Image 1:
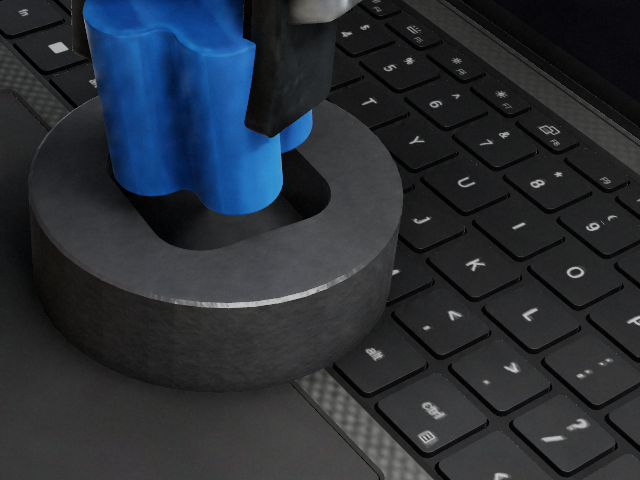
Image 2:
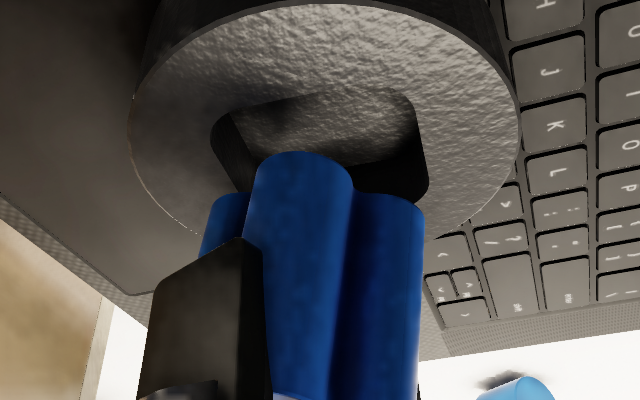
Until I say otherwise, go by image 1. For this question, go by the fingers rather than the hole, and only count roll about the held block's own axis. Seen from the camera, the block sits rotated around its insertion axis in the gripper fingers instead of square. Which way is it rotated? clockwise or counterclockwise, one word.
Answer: counterclockwise
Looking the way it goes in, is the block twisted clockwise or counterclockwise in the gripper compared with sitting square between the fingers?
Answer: It's twisted counterclockwise in the gripper.
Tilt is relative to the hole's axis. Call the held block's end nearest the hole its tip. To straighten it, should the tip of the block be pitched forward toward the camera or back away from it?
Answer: The tip should be pitched forward toward the camera.
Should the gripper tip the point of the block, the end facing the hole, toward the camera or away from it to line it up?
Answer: Toward the camera
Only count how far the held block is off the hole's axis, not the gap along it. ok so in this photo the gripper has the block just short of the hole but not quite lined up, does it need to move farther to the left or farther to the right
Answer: farther to the right
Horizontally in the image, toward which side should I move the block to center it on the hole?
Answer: The right.
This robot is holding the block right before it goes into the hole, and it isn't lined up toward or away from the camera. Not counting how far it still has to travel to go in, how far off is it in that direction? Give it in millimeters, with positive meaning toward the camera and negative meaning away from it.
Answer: +3.4 mm
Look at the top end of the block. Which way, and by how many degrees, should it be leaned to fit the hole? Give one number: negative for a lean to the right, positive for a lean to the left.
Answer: -7°
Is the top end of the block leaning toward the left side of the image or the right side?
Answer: Left side
